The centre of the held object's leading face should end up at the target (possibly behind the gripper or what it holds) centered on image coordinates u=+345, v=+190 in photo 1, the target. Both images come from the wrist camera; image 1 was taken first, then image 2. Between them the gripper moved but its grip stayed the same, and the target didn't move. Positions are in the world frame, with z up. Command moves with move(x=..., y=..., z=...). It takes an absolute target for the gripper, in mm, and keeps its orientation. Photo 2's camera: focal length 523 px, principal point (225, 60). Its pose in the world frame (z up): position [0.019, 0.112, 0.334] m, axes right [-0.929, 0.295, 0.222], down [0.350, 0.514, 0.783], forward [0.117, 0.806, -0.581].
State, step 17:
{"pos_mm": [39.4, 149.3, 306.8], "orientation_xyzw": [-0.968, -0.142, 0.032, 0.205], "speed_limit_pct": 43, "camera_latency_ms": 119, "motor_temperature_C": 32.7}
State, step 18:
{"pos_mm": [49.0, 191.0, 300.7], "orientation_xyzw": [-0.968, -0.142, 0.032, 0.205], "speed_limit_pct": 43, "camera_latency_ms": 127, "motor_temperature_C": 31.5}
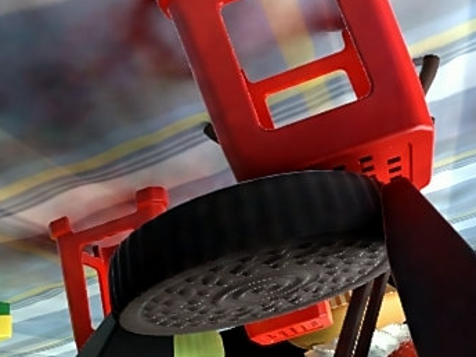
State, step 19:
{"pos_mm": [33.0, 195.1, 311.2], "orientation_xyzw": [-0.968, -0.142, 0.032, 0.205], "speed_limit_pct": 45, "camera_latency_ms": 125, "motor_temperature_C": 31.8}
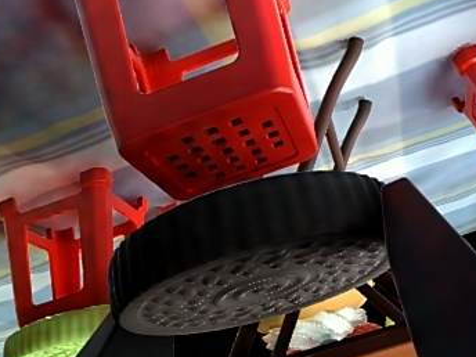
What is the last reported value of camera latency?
125 ms
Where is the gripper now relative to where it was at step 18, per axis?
[-16.0, 4.1, 10.5]
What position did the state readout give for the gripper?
[33.0, 195.1, 311.2]
